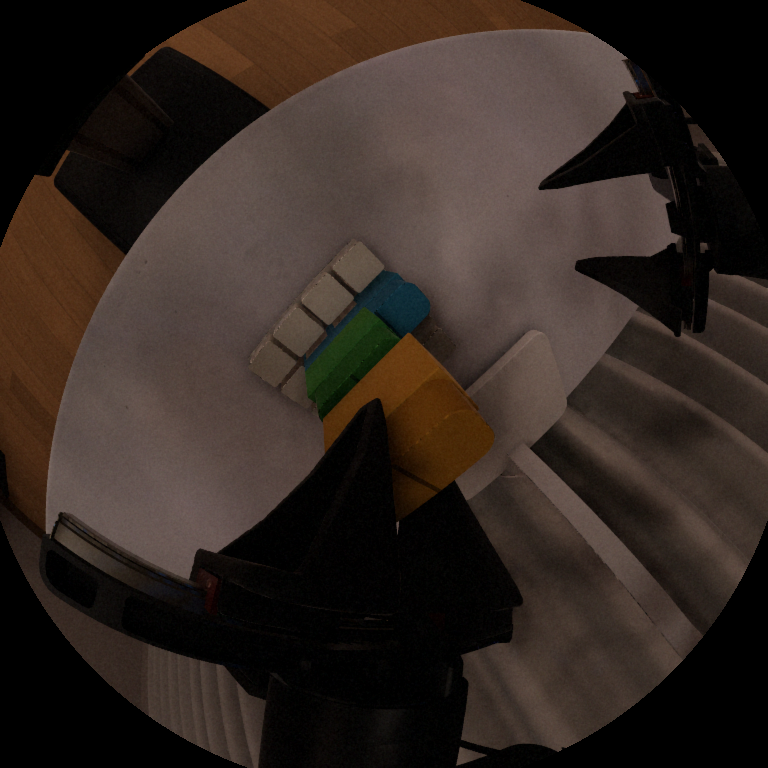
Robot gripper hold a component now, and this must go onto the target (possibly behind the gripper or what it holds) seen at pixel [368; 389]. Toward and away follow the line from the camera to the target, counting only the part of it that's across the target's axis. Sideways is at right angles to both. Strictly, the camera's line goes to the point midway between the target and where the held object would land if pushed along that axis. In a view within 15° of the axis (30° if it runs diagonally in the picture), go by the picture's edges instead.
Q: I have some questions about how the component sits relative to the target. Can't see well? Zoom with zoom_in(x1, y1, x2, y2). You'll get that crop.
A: zoom_in(220, 290, 490, 560)
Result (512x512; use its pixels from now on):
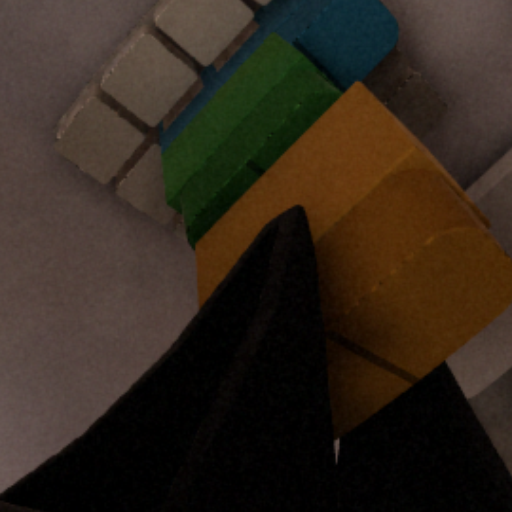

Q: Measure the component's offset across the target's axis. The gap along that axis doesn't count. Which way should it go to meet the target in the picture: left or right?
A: Left

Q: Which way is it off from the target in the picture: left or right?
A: Right

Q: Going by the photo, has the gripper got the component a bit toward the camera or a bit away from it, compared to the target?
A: A bit away from the camera, 2.7 mm.

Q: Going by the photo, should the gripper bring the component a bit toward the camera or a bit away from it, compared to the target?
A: A bit toward the camera, 2.7 mm.

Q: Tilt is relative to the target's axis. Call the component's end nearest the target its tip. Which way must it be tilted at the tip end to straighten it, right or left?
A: left

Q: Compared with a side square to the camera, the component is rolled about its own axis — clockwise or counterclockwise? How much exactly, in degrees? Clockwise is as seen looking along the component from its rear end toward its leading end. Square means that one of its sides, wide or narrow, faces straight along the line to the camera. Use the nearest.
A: 26.2 deg counterclockwise

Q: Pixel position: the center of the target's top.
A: (282, 189)

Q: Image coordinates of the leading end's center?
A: (310, 197)

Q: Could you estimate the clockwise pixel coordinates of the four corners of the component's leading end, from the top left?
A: (357, 79), (427, 149), (272, 294), (193, 245)

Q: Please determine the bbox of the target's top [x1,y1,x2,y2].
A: [188, 92, 377, 276]

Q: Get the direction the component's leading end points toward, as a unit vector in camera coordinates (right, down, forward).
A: [-0.20, -0.48, 0.85]

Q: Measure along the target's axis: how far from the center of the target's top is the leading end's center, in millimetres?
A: 6.8 mm

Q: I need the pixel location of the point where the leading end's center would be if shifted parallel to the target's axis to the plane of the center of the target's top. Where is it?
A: (303, 186)

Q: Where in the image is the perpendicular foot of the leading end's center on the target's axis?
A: (288, 200)

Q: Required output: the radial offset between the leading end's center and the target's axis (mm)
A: 6.0
